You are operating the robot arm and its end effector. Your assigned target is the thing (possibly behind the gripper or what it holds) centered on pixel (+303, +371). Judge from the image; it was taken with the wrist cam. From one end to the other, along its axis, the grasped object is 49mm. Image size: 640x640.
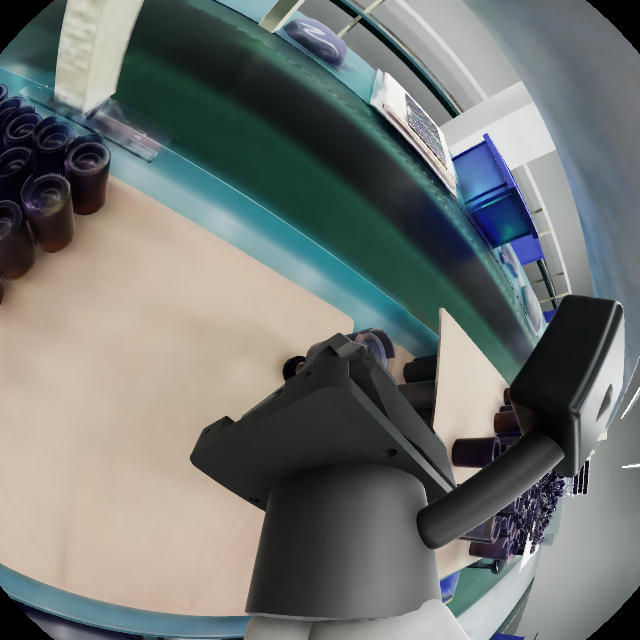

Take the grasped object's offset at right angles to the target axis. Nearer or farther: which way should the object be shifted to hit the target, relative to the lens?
Farther
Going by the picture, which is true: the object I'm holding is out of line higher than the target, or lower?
higher
